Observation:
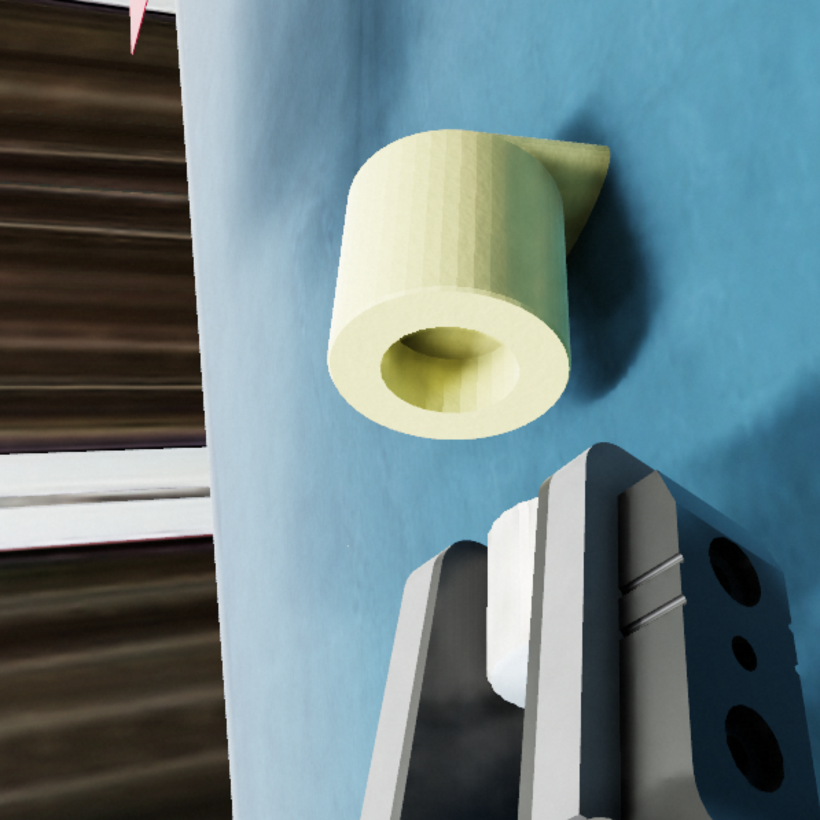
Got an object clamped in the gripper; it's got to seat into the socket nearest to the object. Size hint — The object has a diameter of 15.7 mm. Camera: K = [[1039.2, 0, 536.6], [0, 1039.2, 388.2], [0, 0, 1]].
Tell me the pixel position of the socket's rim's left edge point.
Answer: (380,371)

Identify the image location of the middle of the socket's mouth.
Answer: (450,372)

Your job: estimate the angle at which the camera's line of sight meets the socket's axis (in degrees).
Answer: 52

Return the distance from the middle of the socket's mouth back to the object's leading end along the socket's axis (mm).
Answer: 33.3

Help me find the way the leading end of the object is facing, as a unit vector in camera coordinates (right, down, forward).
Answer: [-0.03, -0.73, 0.68]

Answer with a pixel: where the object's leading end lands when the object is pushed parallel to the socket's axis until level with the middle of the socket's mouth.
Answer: (552,303)

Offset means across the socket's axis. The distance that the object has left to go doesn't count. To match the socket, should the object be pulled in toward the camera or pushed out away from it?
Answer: Pushed out

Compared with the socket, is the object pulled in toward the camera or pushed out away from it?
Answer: Pulled in

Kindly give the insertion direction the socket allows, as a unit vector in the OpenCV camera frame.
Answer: [-0.02, -0.80, 0.61]

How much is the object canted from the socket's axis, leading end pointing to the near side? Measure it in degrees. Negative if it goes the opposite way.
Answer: -6

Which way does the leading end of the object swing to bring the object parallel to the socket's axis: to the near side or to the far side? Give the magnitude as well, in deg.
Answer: 6° to the near side
